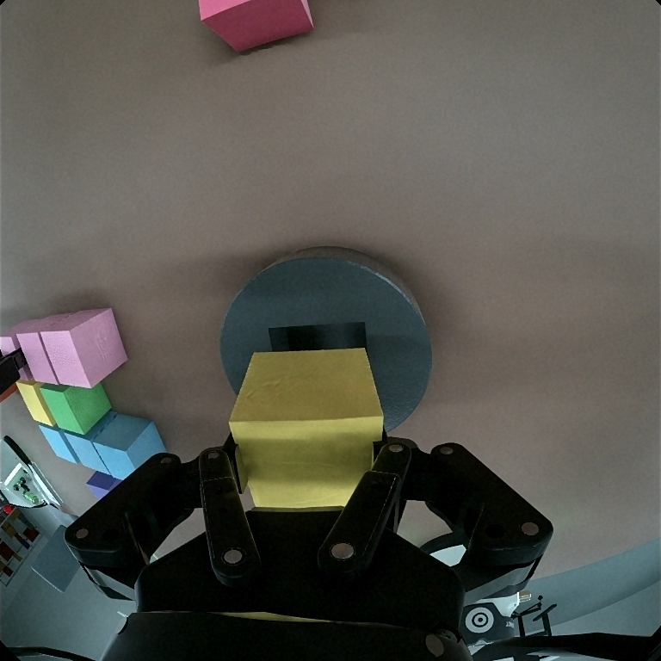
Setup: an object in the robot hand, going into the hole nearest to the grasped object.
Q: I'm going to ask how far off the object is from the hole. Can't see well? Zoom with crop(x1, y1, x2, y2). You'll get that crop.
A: crop(250, 240, 490, 480)
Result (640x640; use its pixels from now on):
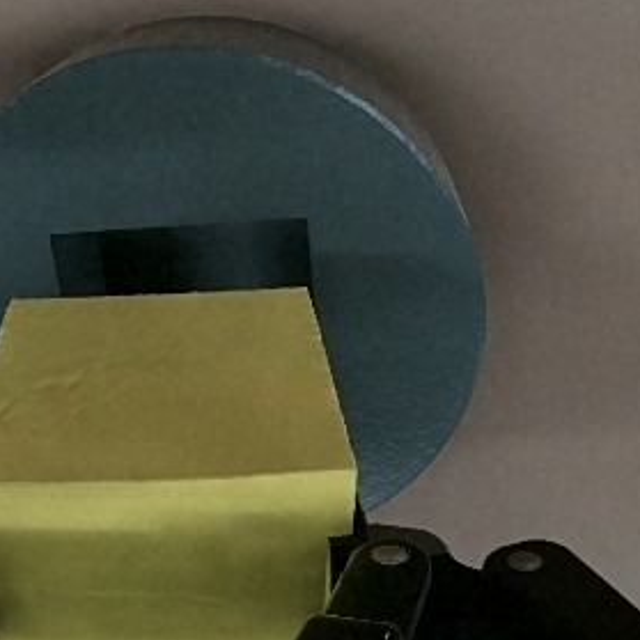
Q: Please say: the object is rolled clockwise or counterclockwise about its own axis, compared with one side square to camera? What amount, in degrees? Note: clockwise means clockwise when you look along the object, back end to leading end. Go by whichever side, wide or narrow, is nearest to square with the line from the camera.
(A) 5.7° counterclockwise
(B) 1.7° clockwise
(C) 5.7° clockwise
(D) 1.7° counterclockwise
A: A
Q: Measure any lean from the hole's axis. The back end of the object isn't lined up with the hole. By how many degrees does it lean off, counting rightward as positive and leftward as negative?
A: +9.1°
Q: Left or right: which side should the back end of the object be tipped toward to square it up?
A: Left
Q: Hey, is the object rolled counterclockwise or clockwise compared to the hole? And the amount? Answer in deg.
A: Clockwise, 4.6°
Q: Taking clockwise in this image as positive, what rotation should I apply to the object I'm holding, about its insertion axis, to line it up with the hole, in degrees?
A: -4.6°
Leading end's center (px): [166, 411]
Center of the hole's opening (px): [189, 338]
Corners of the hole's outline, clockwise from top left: [47, 233], [307, 217], [323, 434], [92, 437]
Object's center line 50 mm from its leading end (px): [161, 575]
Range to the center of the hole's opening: 21.7 cm
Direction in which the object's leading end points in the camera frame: [-0.03, -0.42, 0.91]
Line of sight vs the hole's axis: 31.9°
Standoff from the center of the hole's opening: 3.2 cm
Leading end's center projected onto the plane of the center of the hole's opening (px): [189, 338]
